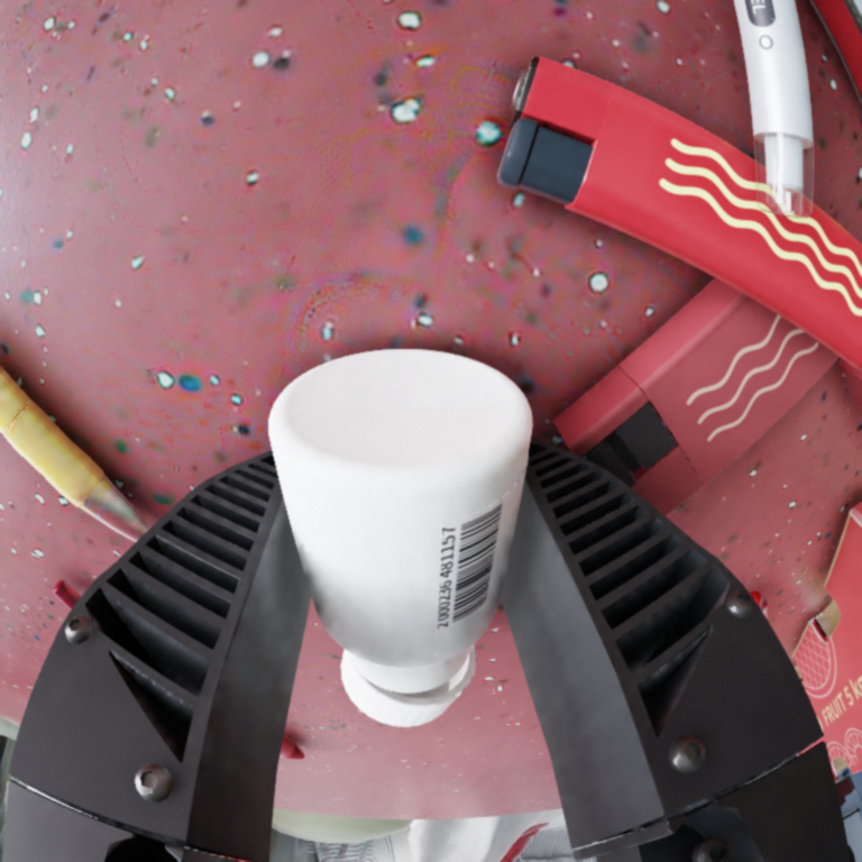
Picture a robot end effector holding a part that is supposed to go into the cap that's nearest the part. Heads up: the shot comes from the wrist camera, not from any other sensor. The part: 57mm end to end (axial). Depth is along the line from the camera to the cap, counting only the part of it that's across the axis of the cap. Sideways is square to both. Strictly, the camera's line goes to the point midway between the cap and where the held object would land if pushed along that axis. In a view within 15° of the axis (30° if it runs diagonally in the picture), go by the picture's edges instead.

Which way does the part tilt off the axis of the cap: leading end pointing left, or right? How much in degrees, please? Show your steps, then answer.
Leading end at (408, 638)
50 mm back along its center line: (401, 442)
If it were straight, that would be at (497, 448)
The difference has a component of 86.7 px left
At about 7.25 px/mm, that's 86.7 / 7.25 = 12.0 mm
Its rear end leans asin(12.0 / 50) = 14° that way, so its leading end points right
Answer: right, 14°
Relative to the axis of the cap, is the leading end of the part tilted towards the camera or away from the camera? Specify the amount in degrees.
away, 7°
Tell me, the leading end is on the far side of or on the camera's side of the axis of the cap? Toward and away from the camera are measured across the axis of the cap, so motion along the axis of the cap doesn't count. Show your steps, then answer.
Leading end at (408, 638), cap at (414, 646)
Gap along the axis ≈ 6.9 mm
Pushed straight in, it lands at (401, 653)
Its miss has a component of 11.7 px towards the camera
Scale that way ≈ 3.61 px/mm
Offset = 11.7 / 3.61 = 3.2 mm
Answer: camera's side
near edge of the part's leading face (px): (383, 688)
